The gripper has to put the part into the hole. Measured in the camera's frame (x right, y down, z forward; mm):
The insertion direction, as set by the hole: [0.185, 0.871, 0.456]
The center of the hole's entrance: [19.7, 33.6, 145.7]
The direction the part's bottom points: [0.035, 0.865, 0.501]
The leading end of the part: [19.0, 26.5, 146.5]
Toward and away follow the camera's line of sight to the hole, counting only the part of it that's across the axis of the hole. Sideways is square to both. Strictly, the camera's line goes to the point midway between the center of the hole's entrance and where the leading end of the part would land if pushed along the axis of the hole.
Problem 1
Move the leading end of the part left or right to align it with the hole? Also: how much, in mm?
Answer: left, 0.4 mm
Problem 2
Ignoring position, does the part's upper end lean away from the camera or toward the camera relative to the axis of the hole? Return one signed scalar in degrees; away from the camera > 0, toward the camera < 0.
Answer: -2
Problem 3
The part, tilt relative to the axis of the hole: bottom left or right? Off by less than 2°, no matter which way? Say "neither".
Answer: left
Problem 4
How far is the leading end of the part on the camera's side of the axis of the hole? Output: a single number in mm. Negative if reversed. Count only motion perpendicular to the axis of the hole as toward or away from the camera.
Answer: -4.1
